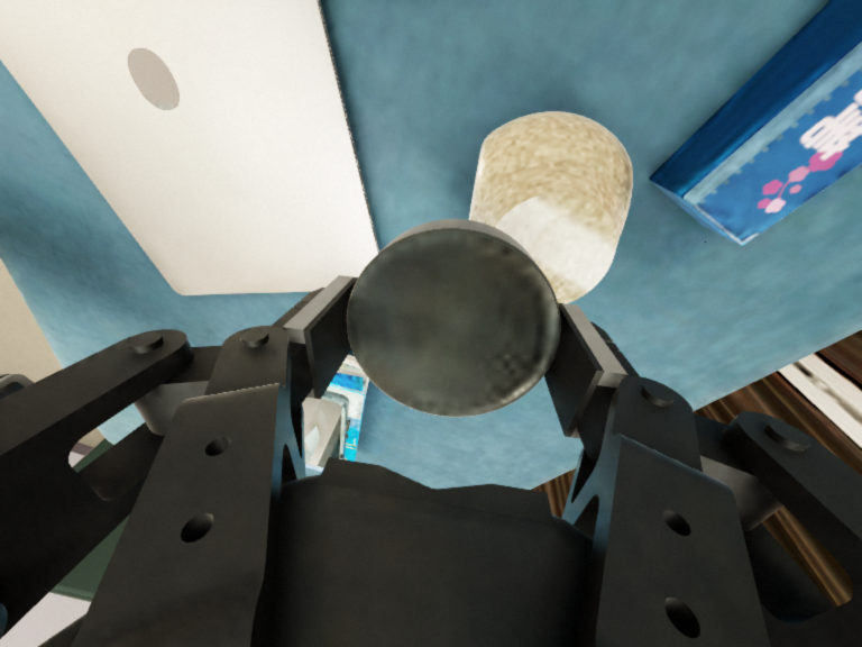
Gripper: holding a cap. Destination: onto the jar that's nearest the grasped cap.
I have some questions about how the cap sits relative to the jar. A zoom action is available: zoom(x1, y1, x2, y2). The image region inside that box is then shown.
zoom(260, 30, 710, 480)
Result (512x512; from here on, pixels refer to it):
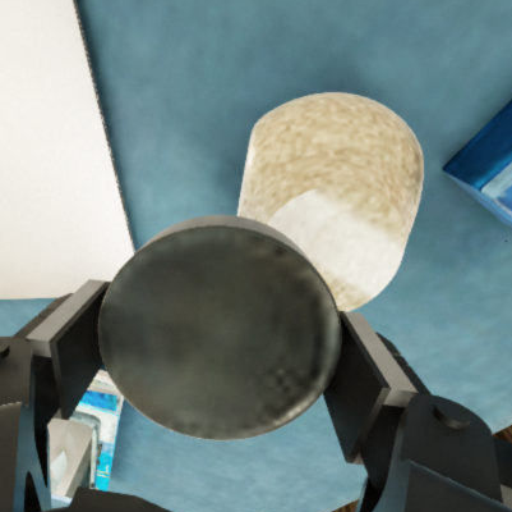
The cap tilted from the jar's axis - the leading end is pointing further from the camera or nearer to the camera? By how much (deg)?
9° further
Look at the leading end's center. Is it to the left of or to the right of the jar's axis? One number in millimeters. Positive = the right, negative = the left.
-38.3
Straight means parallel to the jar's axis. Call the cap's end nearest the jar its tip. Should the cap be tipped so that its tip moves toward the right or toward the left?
Its tip should move toward the right.
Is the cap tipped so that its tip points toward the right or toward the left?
Its tip points toward the left.
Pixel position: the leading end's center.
[217, 322]
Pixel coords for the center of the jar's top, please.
[325, 259]
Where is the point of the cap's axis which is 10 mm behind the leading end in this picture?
[216, 337]
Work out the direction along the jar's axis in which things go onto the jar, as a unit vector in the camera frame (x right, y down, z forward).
[0.14, -0.61, 0.78]
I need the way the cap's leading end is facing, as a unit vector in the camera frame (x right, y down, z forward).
[0.11, -0.47, 0.88]
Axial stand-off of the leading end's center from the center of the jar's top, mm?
37.4 mm
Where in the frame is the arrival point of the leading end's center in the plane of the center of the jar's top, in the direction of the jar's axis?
[225, 269]
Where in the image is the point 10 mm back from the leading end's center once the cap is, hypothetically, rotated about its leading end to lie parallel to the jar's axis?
[214, 342]
